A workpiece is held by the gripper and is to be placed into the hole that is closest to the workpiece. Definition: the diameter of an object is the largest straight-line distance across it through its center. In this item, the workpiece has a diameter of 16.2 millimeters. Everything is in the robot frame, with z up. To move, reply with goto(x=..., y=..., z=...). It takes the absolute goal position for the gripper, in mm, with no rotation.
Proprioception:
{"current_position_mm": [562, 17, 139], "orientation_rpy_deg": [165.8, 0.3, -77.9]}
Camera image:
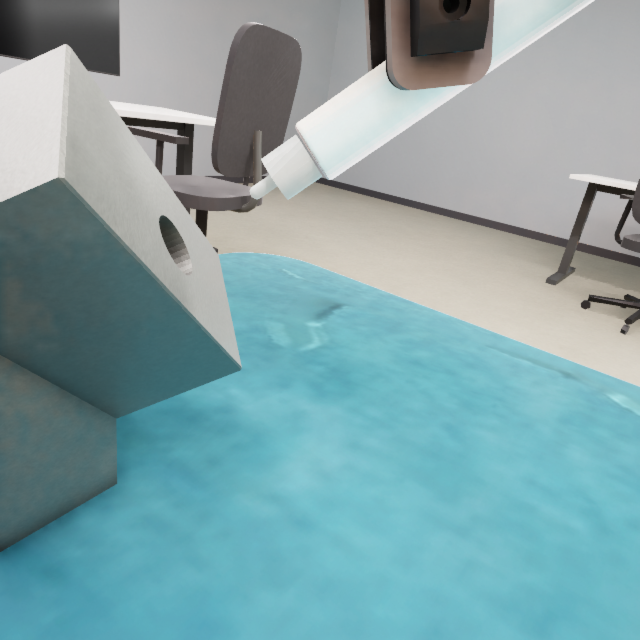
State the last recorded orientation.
[165.8, 0.3, -77.9]
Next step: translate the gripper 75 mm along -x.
goto(x=487, y=17, z=139)
